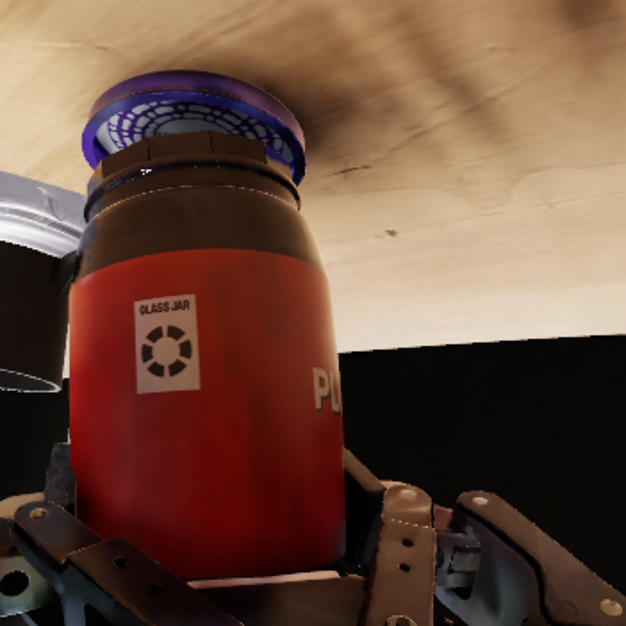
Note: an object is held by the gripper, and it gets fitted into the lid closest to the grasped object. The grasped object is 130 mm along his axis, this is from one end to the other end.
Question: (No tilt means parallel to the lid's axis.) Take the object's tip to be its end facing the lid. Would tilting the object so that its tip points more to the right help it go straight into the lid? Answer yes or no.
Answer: yes

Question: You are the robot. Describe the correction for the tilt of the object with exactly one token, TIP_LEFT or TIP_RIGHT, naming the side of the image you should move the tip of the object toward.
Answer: TIP_RIGHT

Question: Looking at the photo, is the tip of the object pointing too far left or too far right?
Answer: It's pointing too far left.
